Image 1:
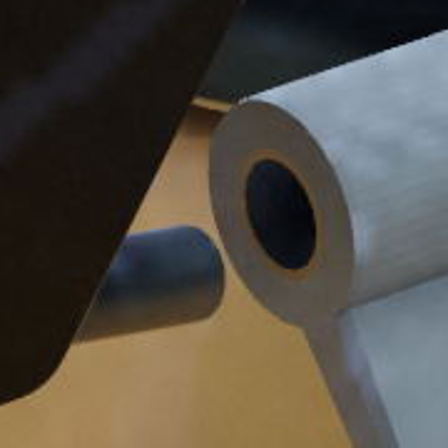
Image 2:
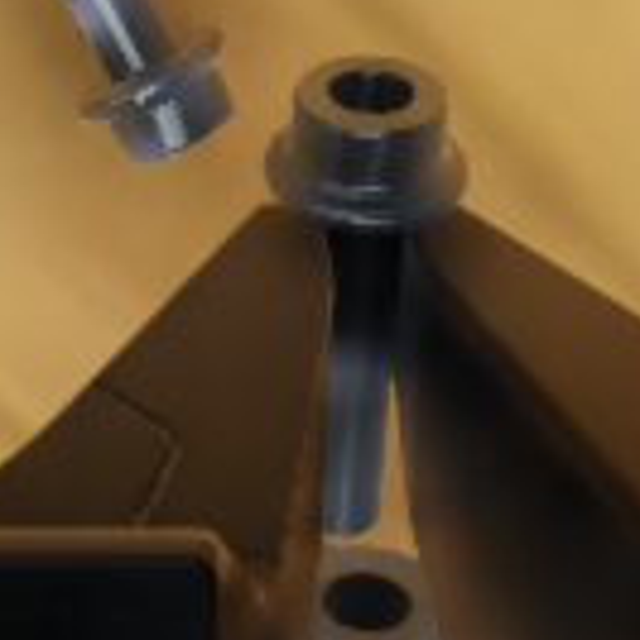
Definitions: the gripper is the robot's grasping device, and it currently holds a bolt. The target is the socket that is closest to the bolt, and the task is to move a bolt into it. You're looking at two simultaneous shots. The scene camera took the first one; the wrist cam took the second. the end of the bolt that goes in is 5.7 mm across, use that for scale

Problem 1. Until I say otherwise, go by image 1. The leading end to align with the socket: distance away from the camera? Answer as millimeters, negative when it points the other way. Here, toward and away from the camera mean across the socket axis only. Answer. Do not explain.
1.8
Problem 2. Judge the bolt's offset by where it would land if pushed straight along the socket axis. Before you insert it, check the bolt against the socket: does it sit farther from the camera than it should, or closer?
Closer
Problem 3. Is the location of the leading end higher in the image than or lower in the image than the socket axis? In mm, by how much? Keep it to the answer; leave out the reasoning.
Lower, 1.6 mm
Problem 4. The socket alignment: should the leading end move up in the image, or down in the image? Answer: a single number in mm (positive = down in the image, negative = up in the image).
-1.6
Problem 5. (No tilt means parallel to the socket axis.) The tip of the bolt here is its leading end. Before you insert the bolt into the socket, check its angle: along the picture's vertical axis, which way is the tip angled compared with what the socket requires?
Down
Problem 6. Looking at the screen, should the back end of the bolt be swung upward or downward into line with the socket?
downward
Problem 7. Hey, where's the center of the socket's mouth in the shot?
(280,214)
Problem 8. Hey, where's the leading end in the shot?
(197,272)
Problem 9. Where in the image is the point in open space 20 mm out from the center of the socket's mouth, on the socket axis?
(7,310)
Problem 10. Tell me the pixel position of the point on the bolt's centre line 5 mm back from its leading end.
(131,284)
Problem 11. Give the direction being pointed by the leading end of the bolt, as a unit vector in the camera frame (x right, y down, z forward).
[0.77, -0.14, 0.63]
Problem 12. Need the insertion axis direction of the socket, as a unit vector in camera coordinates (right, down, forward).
[0.79, -0.29, 0.54]
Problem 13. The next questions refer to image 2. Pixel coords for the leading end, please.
(341,511)
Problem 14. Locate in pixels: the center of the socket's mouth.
(366,602)
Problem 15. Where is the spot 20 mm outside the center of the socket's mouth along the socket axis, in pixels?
(386,377)
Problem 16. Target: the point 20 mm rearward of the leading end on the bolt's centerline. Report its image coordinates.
(356,300)
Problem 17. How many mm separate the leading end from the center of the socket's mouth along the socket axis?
8.0 mm
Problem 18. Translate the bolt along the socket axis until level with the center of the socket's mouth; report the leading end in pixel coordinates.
(334,598)
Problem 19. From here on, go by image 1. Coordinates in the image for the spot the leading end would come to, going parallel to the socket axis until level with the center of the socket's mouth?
(305,234)
